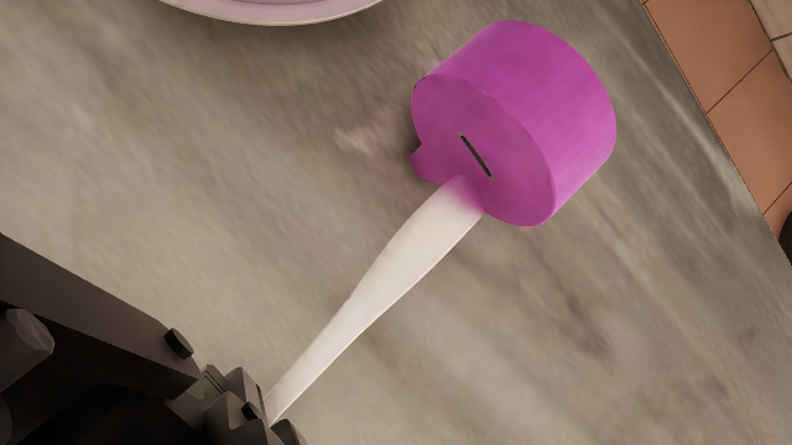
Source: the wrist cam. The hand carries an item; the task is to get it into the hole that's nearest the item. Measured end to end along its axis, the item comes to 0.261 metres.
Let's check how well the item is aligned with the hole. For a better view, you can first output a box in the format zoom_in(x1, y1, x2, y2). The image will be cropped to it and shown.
zoom_in(340, 70, 590, 320)
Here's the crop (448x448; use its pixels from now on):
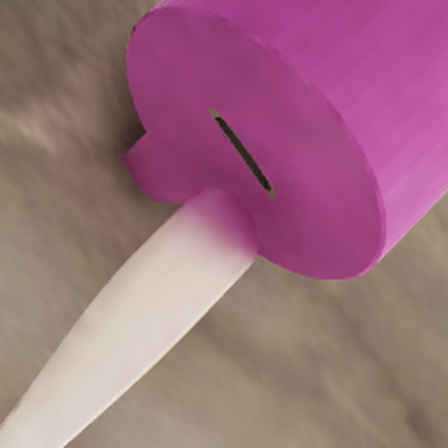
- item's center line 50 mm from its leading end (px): (75, 390)
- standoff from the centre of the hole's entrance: 7.3 mm
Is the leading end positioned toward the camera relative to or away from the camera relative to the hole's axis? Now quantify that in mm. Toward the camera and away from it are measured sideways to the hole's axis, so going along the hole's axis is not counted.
toward, 0.1 mm
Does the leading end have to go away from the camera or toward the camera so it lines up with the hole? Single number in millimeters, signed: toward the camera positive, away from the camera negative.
-0.1
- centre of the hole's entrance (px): (244, 153)
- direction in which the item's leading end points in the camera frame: [0.60, -0.61, 0.52]
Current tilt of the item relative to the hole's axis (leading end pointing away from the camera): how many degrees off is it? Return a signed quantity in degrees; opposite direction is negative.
13
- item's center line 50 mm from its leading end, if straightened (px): (46, 392)
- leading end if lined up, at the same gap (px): (217, 178)
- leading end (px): (244, 206)
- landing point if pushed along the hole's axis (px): (271, 181)
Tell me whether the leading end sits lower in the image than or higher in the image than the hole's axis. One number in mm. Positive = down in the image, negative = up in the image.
7.1
